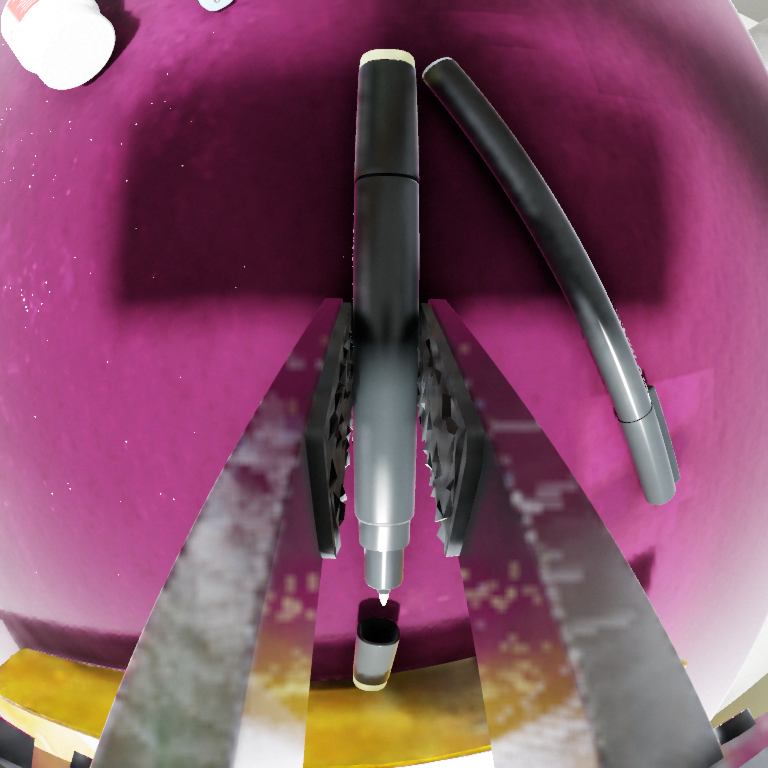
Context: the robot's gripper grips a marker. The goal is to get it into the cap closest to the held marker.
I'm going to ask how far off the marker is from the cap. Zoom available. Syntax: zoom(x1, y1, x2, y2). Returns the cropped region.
zoom(230, 440, 470, 680)
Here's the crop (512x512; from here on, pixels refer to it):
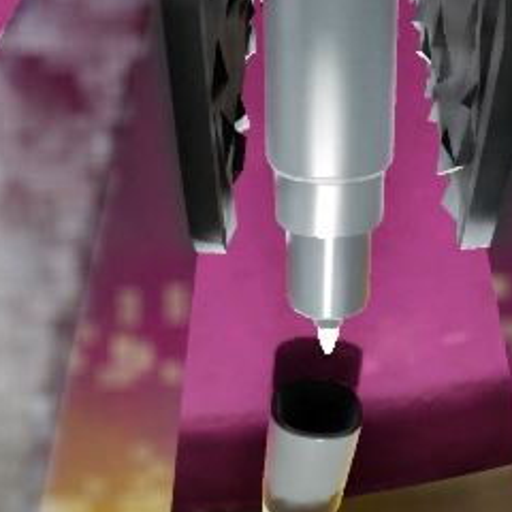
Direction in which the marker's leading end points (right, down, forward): [-0.01, 0.99, 0.13]
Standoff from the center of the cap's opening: 17.4 mm
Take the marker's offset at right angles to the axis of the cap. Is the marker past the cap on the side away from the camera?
No
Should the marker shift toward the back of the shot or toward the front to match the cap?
Toward the back
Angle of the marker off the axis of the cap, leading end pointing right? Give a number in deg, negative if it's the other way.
7
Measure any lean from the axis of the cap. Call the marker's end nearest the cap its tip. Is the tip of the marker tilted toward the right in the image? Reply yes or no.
yes
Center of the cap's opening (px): [317, 405]
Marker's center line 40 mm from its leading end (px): [330, 69]
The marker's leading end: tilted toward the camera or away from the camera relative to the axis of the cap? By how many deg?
Toward, 1°
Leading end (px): [327, 350]
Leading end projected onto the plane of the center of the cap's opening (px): [312, 436]
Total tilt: 7°
